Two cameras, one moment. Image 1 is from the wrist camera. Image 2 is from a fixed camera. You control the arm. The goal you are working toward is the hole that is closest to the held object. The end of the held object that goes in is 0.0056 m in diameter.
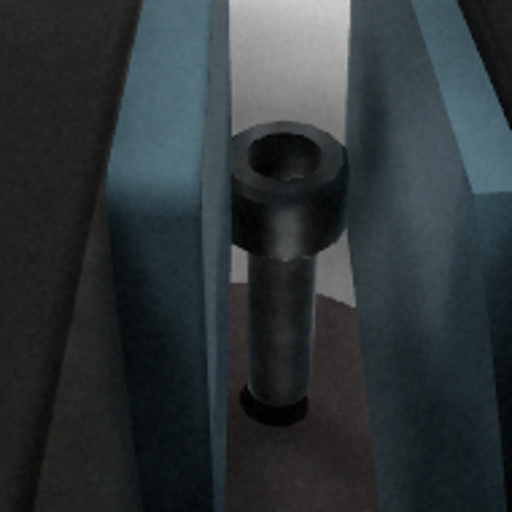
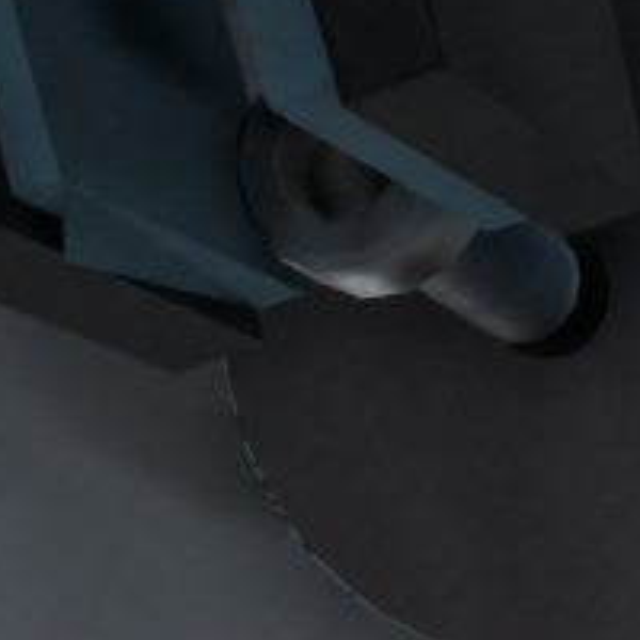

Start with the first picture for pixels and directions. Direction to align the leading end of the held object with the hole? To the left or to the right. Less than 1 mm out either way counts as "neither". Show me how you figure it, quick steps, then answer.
Leading end at [279, 385], hole at [274, 401]
Gap along the axis ≈ 2.3 mm
Pushed straight in, it lands at [274, 402]
Its miss has a component of 0.6 px to the right
Scale that way ≈ 11.21 px/mm
Offset = 0.6 / 11.21 = 0.1 mm
Answer: neither
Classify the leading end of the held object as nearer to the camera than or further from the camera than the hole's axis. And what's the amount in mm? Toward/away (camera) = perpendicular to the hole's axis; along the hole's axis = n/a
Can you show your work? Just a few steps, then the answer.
The first picture: leading end at [279, 385], hole at [274, 401]
The second picture: leading end at [525, 286], hole at [547, 292]
Let g be the gap along the axis, d the offset away from the first picture's camera, and s the offset to the right in the first picture
s ≈ 0.1 mm
In the first picture it looks 1.5 mm out along the axis: 0.71 g + 0.7 d = 1.5
In the second picture it looks -0.1 mm across the axis (down is positive): 0.97 d + 0.26 s = -0.1
Solving: g = 2.2 mm, d = -0.1 mm
Answer: 0.1 mm nearer
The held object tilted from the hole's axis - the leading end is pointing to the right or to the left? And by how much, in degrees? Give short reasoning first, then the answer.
Leading end at [279, 385]
20 mm back along its center line: [283, 218]
If it were straight, that would be at [324, 202]
The difference has a component of 35.7 px to the left
At about 13.15 px/mm, that's 35.7 / 13.15 = 2.7 mm
Its back end leans asin(2.7 / 20) = 8° that way, so its leading end points to the right
Answer: 8° right
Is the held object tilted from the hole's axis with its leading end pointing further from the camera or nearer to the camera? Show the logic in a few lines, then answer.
If it were straight, the held object would be seen about 47° from end-on
It's seen about 39° from end-on
Its back end leans 47 - 39 = 8° nearer to the camera, so its leading end points further from the camera
Answer: further
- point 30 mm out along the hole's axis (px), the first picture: [343, 114]
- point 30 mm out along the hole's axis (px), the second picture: [248, 257]
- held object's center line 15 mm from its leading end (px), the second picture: [421, 214]
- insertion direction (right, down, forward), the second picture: [0.40, 0.05, 0.92]
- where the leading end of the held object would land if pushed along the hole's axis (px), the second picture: [545, 288]
